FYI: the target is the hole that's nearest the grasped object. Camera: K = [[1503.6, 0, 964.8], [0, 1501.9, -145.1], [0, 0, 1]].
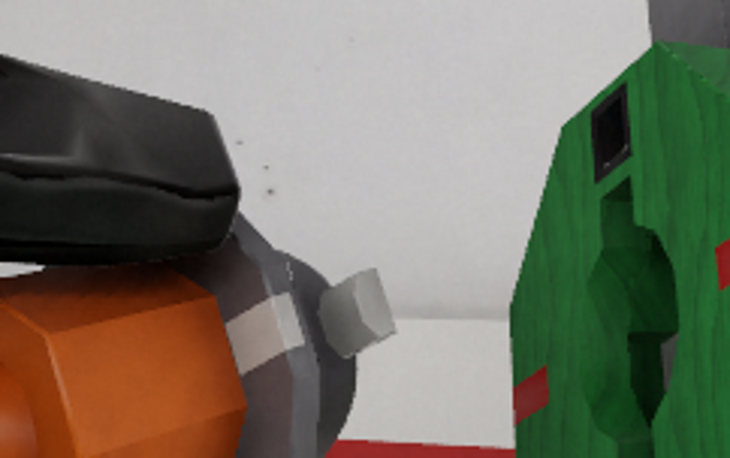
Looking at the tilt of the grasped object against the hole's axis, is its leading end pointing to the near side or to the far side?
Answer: far side
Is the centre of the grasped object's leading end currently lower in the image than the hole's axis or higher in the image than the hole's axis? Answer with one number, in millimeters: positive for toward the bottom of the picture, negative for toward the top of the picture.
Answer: 2.3
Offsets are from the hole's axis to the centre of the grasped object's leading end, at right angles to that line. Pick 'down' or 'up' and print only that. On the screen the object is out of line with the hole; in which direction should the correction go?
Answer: up
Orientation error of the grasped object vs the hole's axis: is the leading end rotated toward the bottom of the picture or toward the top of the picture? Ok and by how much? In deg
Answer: up, 12 degrees
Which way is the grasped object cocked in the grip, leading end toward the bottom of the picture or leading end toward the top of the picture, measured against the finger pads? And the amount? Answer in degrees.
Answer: down, 1 degree
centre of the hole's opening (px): [627, 331]
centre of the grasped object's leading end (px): [286, 358]
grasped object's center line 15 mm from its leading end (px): [156, 396]
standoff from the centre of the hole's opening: 39.8 mm
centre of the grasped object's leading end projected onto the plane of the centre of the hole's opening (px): [627, 351]
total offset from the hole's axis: 2.3 mm
